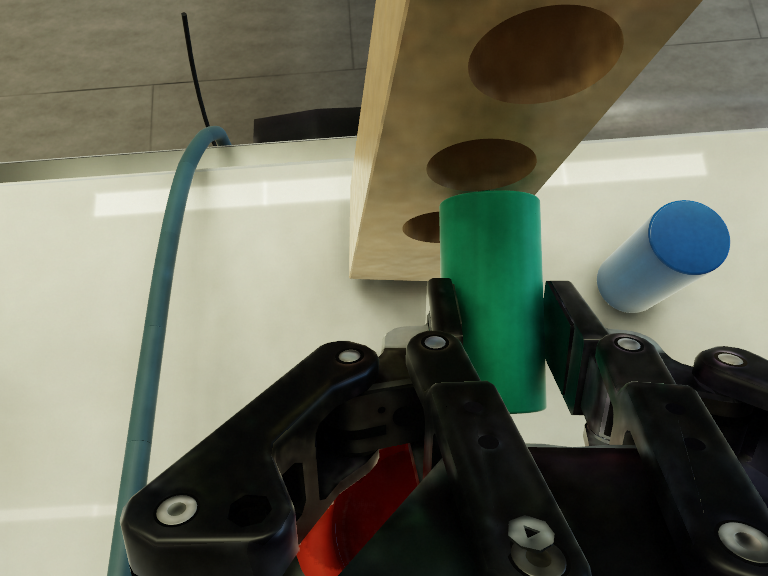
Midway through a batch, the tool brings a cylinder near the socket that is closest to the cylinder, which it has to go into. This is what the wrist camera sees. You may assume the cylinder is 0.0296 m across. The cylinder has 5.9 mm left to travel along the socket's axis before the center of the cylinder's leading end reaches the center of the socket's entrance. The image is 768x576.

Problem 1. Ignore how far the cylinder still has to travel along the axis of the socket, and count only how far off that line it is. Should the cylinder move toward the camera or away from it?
toward

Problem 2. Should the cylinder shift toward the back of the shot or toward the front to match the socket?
Toward the front

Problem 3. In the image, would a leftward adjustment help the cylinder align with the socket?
Yes

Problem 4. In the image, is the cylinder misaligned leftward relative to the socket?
No

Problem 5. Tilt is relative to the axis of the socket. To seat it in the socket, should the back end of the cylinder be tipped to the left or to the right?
right

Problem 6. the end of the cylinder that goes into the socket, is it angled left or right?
right

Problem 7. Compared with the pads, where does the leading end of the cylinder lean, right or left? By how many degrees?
left, 1 degree

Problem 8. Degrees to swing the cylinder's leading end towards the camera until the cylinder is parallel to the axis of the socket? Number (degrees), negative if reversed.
-11
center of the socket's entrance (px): [480, 167]
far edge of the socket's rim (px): [482, 190]
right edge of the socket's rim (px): [536, 161]
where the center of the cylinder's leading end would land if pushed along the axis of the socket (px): [487, 184]
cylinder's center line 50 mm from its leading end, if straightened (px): [498, 369]
